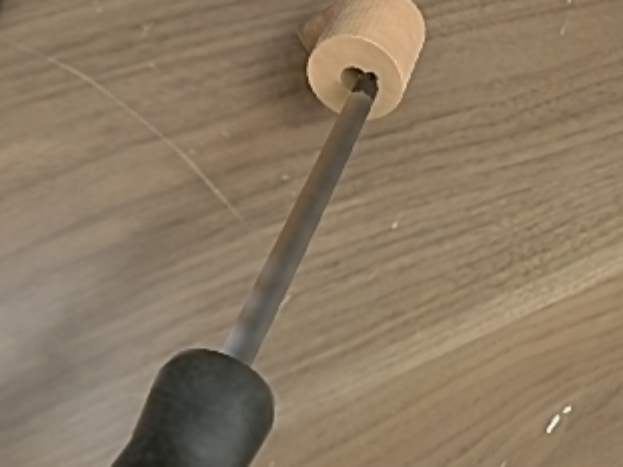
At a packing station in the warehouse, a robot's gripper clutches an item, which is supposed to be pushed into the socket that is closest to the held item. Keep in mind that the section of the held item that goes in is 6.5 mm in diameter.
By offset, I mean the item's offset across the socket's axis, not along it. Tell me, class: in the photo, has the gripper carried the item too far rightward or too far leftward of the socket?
It has carried it too far rightward.

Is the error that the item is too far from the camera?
No

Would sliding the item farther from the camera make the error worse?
No

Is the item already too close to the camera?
Yes
